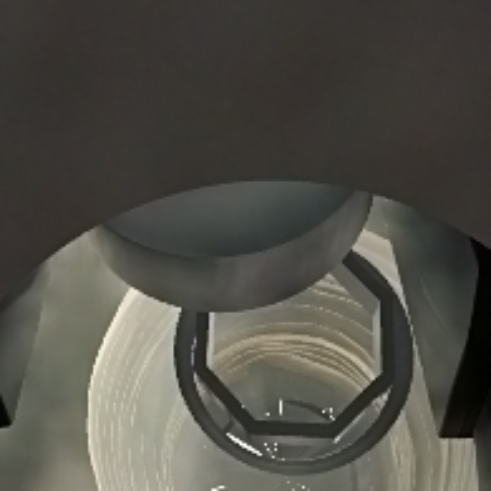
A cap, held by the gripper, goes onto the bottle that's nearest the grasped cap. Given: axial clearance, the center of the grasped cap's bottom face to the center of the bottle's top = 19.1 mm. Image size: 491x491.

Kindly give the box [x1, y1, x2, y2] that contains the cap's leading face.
[75, 52, 374, 313]
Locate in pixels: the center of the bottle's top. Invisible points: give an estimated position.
(293, 332)
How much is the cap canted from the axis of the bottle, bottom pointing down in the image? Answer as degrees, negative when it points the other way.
8
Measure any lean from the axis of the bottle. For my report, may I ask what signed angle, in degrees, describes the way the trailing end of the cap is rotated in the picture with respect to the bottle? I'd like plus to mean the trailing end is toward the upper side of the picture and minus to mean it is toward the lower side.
+8°
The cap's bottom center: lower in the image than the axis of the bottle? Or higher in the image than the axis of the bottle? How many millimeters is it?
higher, 10.9 mm
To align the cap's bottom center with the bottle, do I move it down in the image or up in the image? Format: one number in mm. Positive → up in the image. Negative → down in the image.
-10.9
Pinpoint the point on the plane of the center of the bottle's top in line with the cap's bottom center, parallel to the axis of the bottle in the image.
(232, 235)
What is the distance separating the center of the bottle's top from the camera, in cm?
10.3 cm
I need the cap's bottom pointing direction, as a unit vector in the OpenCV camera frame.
[0.07, 0.55, 0.84]
